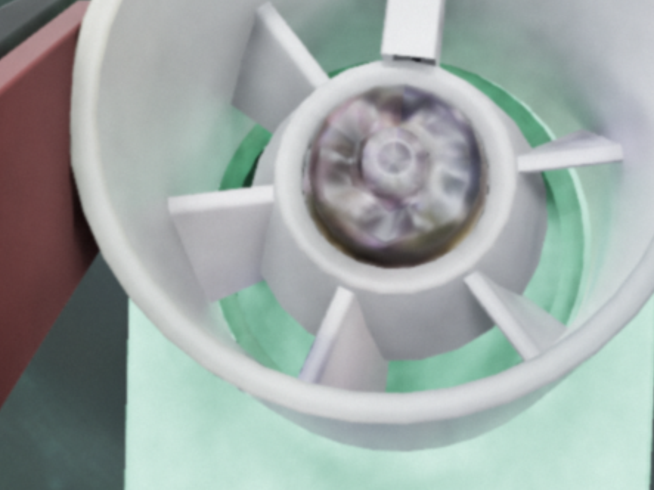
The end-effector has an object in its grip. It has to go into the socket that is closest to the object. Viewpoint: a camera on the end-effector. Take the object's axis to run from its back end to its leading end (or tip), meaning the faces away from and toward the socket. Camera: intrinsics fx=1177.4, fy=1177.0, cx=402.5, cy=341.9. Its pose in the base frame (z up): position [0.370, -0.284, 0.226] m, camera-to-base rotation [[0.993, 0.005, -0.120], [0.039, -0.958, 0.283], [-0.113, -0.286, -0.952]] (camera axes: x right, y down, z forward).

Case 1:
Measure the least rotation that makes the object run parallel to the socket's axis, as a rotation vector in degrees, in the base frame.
[11, 2, -1]

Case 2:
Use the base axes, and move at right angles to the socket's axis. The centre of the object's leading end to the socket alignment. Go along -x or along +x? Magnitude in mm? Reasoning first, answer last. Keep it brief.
Move right ≈ -0.1 mm, along [0.99, 0.04, -0.13]
Move toward the bottom of the picture ≈ -0.2 mm, along [0.00, -0.94, -0.33]
x: -0.1 × 0.99 + -0.2 × 0.0 = -0.1 mm
=> 0.1 mm -x

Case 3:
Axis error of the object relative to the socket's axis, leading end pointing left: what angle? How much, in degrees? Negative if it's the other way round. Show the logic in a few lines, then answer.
Leading end at (399, 242)
50 mm back along its center line: (391, 118)
If it were straight, that would be at (405, 224)
The difference has a component of 13.6 px left
At about 10.93 px/mm, that's 13.6 / 10.93 = 1.2 mm
Its back end leans asin(1.2 / 50) = 1° that way, so its leading end points right
=> -1

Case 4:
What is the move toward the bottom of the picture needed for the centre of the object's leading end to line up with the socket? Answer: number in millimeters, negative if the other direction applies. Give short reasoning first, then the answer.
Leading end at (399, 242), socket at (397, 246)
Gap along the axis ≈ 23.3 mm
Pushed straight in, it lands at (398, 247)
Its miss has a component of 1.5 px toward the bottom of the picture
Scale that way ≈ 6.53 px/mm
Offset = 1.5 / 6.53 = 0.2 mm
=> -0.2

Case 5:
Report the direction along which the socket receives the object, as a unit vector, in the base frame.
[-0.13, 0.33, -0.93]

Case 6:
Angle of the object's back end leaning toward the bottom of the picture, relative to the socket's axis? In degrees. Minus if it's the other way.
-11

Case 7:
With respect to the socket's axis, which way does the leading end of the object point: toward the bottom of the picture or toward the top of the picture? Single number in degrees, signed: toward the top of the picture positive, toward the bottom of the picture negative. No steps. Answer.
-11
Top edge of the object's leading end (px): (400, 43)
